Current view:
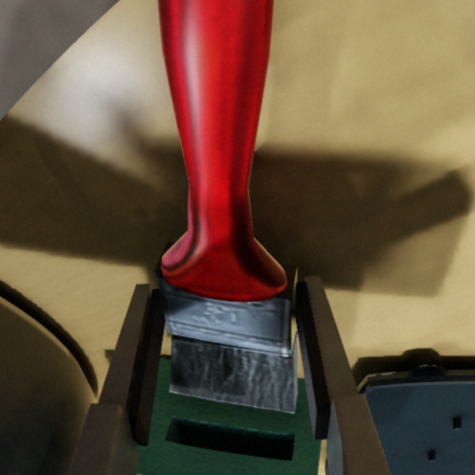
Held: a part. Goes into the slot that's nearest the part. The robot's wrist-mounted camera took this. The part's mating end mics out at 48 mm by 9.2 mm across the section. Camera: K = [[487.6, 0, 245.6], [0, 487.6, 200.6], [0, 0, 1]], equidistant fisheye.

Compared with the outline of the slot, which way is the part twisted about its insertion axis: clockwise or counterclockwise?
It's twisted clockwise.
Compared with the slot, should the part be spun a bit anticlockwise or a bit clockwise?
anticlockwise
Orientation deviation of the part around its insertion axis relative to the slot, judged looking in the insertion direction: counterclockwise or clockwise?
clockwise
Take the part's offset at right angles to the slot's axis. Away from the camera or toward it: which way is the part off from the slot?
away
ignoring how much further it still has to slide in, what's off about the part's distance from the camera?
it's too far
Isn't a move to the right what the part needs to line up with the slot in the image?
No
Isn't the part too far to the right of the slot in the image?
Yes
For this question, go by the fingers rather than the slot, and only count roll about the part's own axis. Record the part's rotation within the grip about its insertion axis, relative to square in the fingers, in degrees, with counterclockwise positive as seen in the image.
-13.2°
